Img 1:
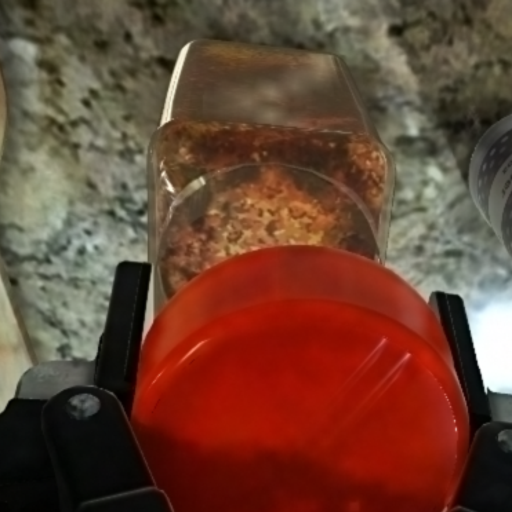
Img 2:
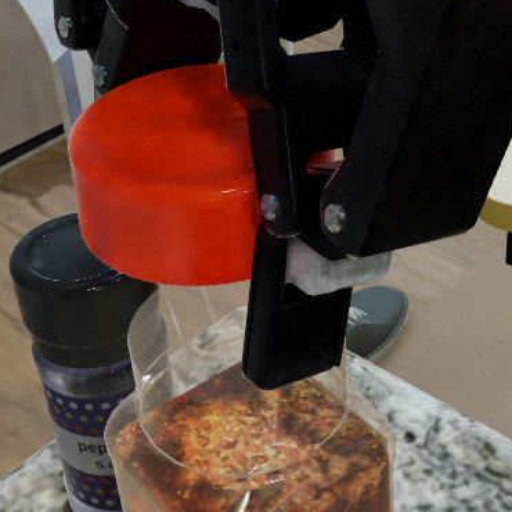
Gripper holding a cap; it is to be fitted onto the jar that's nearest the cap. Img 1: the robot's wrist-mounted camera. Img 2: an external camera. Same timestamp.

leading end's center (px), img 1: (297, 389)
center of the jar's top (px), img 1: (272, 314)
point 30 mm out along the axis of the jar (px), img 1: (274, 385)
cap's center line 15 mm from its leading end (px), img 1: (301, 435)
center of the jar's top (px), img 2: (236, 325)
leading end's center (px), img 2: (210, 208)
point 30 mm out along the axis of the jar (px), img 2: (223, 221)
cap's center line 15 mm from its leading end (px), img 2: (204, 149)
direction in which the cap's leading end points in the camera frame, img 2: [0.06, 0.83, 0.56]
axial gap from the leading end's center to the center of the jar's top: 31.7 mm
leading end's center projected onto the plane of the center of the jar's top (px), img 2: (224, 318)
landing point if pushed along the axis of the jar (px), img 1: (291, 314)

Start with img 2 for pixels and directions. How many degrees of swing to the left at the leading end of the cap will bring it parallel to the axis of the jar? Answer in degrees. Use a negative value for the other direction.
-1

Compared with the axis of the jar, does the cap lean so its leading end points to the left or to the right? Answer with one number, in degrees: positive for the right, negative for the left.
-1

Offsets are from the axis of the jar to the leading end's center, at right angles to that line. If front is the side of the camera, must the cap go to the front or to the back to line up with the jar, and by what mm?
To the front, 3.3 mm.

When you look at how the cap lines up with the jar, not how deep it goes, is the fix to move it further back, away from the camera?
No

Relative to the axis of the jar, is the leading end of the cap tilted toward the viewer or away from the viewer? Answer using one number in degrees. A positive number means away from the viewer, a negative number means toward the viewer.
-1

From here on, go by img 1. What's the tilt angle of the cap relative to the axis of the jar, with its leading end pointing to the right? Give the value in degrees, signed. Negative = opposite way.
0
